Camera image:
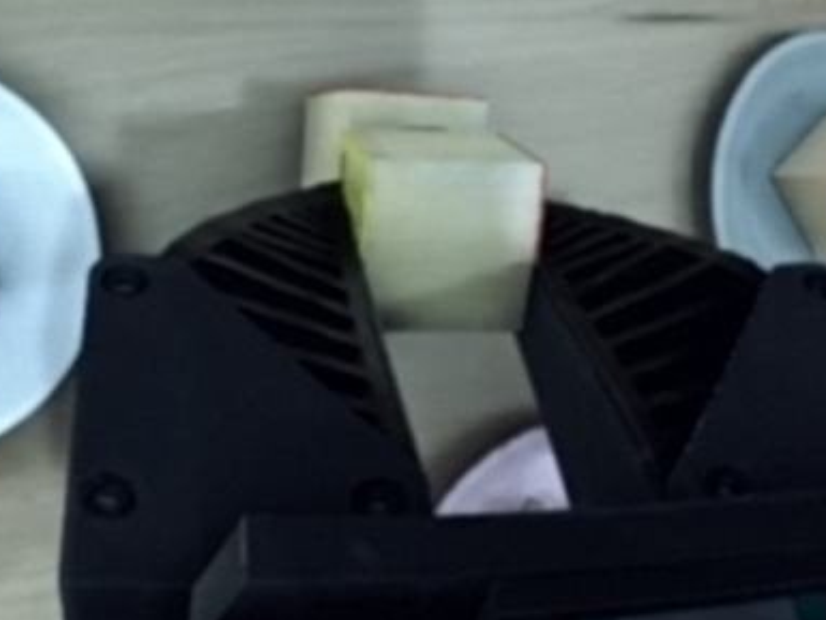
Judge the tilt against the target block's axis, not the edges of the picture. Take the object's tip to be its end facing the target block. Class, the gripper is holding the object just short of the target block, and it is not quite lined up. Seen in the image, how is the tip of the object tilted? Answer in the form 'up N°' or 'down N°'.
up 12°
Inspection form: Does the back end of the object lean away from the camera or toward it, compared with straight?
The back end leans 9° toward the camera.
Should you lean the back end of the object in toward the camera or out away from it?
away
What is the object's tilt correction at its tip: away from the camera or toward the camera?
The tip needs 9° toward the camera.
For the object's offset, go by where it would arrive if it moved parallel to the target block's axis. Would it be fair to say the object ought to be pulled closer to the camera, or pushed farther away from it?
pushed
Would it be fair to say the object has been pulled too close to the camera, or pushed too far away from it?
pulled
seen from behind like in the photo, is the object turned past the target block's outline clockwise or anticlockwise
anticlockwise
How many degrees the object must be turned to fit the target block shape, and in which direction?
2° clockwise
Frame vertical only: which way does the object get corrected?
Toward the top
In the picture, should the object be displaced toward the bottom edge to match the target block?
No
